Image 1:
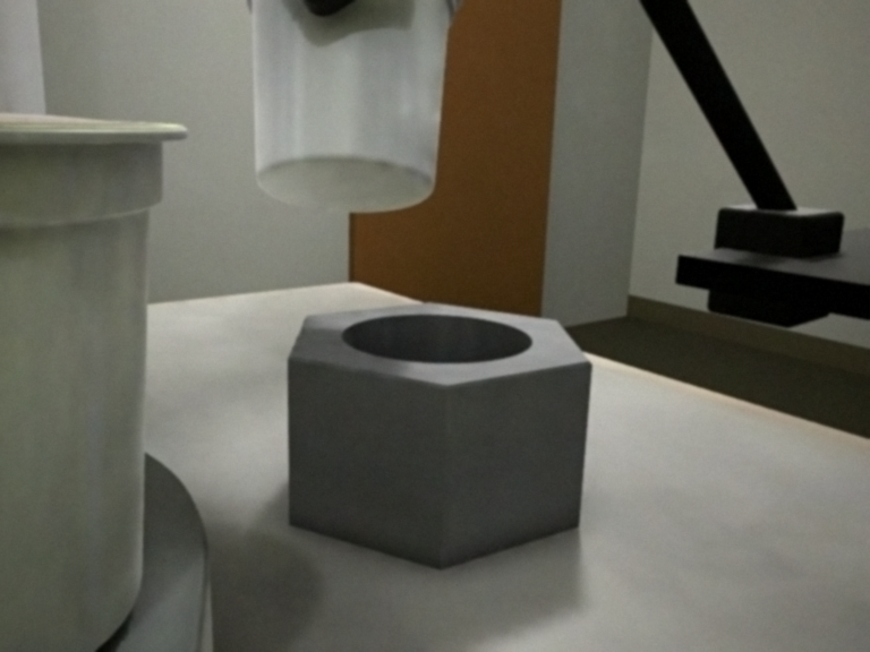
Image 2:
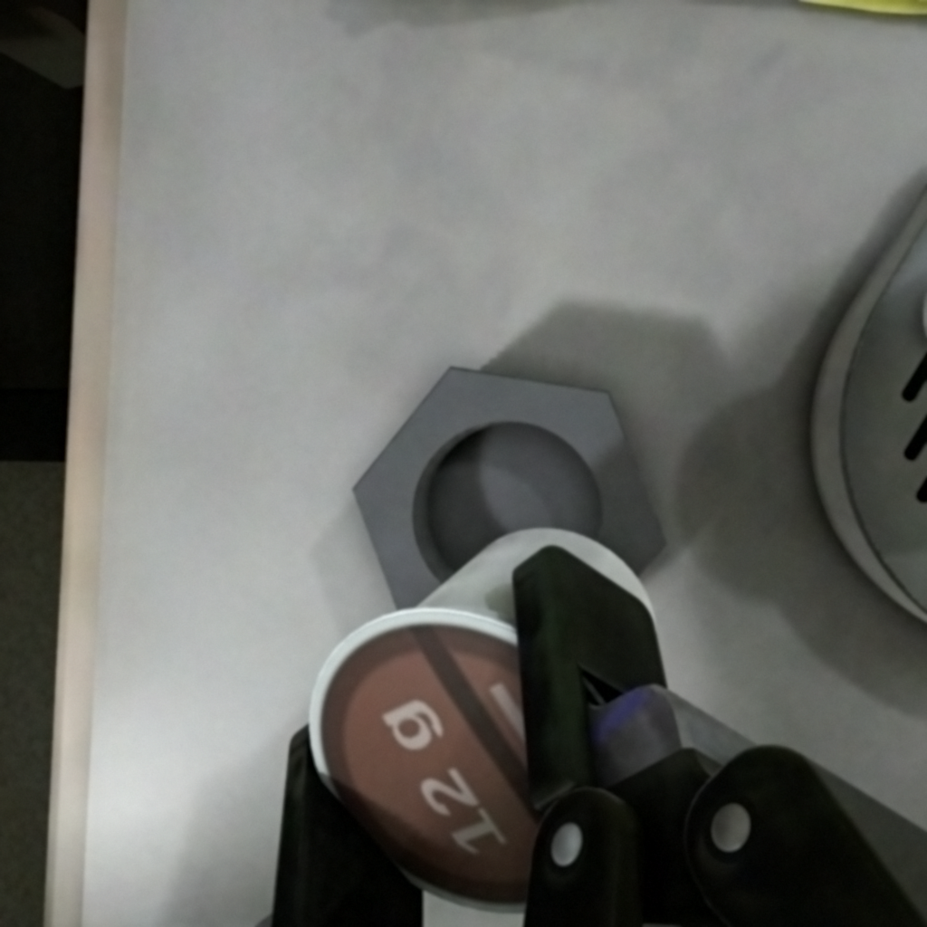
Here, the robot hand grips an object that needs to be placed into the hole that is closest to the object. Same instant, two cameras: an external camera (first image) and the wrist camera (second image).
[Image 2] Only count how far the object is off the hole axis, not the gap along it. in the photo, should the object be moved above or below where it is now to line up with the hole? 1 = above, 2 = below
1

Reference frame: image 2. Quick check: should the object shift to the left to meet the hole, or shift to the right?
It should shift to the left.

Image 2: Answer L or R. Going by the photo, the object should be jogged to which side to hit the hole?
L

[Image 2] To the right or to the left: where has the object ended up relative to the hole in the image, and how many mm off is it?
To the right, 11.7 mm

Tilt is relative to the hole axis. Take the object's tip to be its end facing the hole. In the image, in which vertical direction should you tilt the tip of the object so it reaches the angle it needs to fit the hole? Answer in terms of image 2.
Down

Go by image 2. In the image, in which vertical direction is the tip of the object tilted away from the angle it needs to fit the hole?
Up

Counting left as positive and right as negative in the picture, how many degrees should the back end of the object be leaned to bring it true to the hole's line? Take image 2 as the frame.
-14°

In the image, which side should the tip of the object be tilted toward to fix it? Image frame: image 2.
Left

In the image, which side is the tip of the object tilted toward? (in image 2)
Right
